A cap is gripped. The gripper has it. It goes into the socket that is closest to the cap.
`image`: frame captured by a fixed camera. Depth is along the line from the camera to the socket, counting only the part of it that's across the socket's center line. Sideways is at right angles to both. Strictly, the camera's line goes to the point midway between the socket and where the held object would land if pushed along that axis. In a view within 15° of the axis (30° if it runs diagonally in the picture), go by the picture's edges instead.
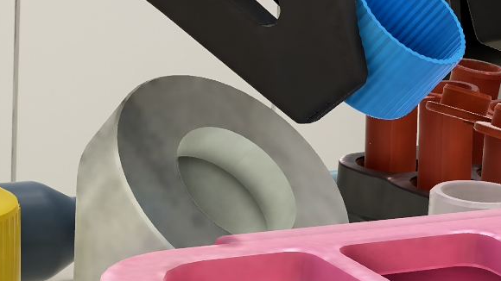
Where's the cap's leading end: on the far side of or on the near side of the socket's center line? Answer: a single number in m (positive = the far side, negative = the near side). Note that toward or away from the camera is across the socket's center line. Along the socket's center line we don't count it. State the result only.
-0.001

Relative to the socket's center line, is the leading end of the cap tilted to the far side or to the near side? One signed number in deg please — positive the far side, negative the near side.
-1
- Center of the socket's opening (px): (237, 183)
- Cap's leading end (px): (357, 69)
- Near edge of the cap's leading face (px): (332, 96)
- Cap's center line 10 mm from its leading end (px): (395, 29)
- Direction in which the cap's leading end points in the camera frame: [-0.54, 0.60, 0.59]
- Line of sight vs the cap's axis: 59°
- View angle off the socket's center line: 52°
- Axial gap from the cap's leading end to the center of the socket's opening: 0.033 m
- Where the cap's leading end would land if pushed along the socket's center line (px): (243, 191)
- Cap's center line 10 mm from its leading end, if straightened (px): (394, 29)
